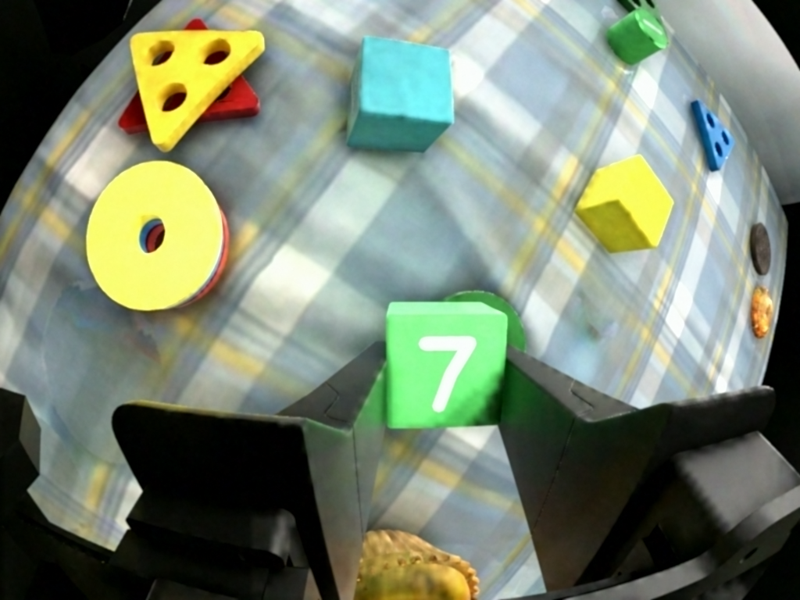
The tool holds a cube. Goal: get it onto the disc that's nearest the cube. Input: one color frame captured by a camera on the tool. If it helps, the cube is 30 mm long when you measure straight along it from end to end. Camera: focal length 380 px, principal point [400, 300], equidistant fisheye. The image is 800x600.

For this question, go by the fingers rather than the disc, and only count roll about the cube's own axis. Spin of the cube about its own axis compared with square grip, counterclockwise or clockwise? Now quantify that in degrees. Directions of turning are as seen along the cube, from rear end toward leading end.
1° counterclockwise
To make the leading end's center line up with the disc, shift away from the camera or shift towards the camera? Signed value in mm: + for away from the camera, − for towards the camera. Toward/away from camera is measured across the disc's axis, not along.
19.8
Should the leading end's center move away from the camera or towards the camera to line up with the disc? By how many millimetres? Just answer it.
19.8 mm away
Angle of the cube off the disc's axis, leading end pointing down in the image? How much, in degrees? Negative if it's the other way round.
-9
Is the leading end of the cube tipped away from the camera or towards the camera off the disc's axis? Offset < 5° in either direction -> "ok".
away
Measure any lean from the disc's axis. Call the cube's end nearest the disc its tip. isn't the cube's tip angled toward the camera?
no
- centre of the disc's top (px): [477, 351]
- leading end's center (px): [435, 347]
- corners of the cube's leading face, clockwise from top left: [389, 301], [482, 302], [478, 390], [389, 391]
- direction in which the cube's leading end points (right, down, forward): [0.00, -0.09, 1.00]
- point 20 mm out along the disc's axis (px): [505, 359]
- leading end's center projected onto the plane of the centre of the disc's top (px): [426, 344]
